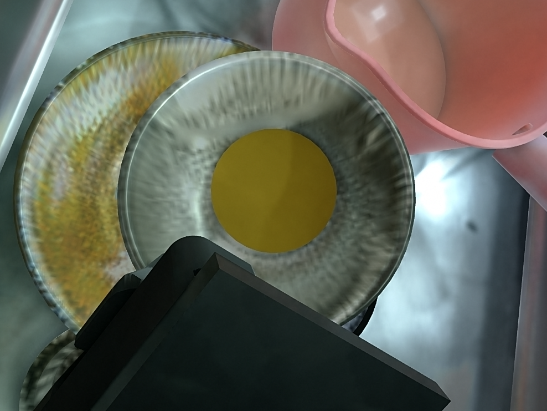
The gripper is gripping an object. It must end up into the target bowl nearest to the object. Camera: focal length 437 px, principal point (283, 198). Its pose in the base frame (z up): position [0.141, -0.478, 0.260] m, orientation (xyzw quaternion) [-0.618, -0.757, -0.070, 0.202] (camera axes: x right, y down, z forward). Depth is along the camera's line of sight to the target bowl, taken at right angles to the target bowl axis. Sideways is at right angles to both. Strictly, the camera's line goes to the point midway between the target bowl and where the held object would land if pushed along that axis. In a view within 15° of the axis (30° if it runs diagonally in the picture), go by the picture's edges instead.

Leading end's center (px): (268, 206)
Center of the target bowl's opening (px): (214, 195)
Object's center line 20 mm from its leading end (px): (268, 201)
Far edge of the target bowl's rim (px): (341, 139)
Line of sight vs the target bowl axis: 17°
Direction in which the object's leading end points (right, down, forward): [-0.03, 0.14, 0.99]
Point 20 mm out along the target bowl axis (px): (224, 188)
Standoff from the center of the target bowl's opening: 1.3 cm
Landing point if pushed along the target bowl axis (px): (260, 209)
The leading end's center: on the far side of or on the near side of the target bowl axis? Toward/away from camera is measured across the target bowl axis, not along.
Far side
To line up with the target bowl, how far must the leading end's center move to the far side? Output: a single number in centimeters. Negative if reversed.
-1.9
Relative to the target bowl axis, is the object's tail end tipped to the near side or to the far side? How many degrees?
20° to the near side
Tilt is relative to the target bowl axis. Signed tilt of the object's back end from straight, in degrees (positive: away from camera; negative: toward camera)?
-20°
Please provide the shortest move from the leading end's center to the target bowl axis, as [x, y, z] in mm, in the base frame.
[-2.0, -25.2, 0.0]
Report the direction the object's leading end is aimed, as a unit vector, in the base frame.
[-0.08, 0.36, -0.93]
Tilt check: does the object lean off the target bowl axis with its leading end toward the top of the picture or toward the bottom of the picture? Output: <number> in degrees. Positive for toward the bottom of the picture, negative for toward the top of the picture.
9
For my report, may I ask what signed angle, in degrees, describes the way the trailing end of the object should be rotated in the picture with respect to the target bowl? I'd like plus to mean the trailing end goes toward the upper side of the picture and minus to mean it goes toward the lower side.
-9°
